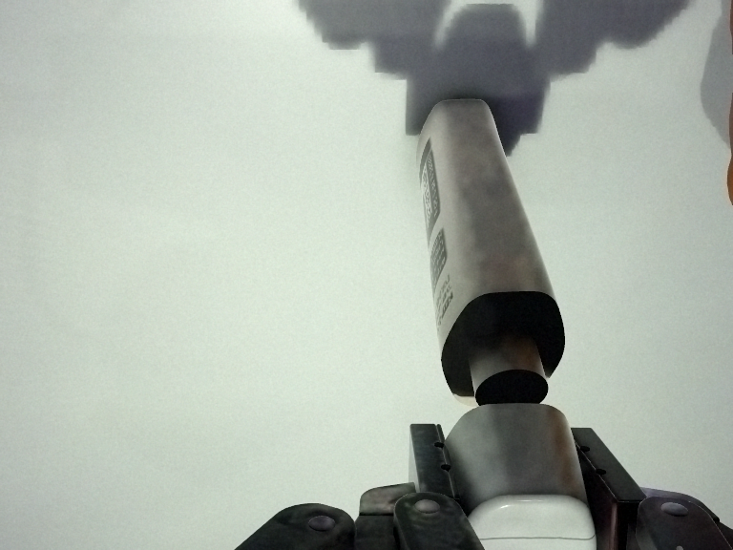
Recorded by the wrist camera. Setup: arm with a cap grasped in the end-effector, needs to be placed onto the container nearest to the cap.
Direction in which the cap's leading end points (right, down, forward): [0.00, -0.61, 0.79]
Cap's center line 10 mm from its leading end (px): (511, 509)
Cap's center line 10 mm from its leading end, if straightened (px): (512, 511)
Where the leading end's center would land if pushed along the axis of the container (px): (489, 397)
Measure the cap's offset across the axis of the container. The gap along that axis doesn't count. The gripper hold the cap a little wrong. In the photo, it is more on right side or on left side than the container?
Left side
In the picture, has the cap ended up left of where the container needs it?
Yes
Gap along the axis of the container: 20.4 mm
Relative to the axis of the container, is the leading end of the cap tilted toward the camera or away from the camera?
Away
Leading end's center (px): (504, 470)
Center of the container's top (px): (511, 393)
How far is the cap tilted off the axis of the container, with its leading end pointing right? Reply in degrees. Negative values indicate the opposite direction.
1
